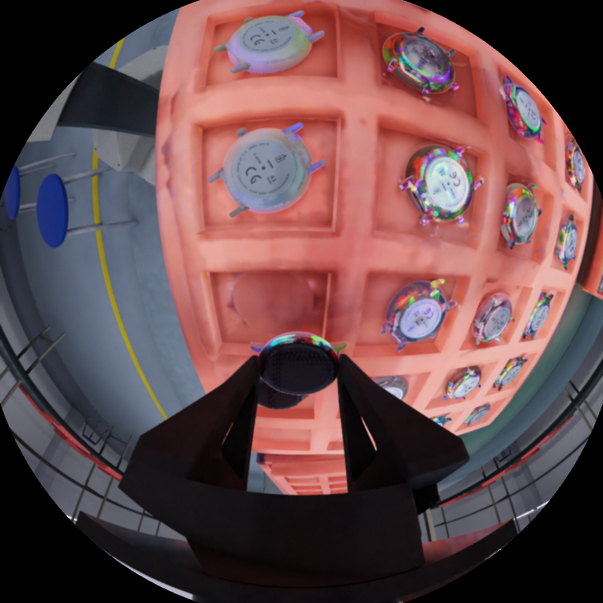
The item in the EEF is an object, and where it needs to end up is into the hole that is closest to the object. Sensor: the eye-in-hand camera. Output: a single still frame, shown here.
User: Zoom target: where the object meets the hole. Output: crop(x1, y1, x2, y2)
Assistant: crop(170, 240, 460, 530)
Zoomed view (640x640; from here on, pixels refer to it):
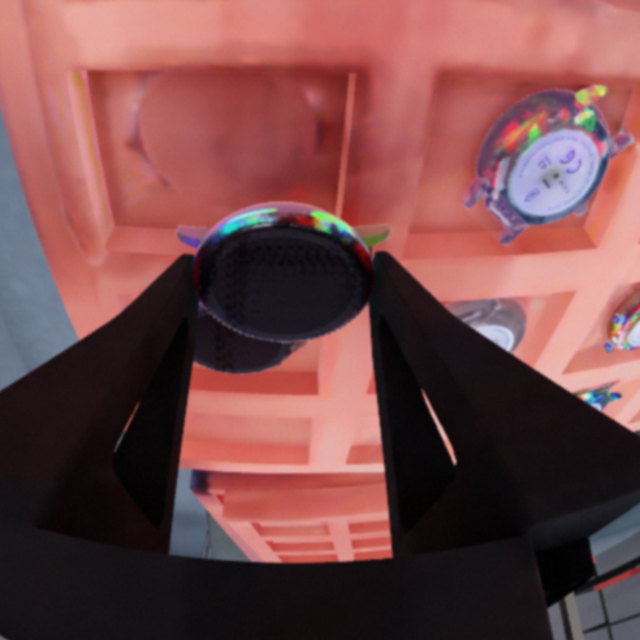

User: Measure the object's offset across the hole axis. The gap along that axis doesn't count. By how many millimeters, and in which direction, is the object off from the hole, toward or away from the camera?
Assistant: 14 mm away from the camera

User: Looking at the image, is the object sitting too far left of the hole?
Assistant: No

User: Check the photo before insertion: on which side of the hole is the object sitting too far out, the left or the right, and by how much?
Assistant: The right, 22 mm
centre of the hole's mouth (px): (208, 174)
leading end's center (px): (284, 259)
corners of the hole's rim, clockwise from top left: (63, 68), (356, 72), (337, 261), (103, 249)
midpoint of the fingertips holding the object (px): (283, 273)
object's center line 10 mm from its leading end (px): (282, 287)
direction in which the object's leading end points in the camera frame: [0.02, -0.46, 0.89]
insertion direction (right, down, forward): [0.02, -0.48, 0.88]
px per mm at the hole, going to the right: 4.0
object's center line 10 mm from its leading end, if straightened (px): (283, 288)
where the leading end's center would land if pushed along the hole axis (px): (285, 231)
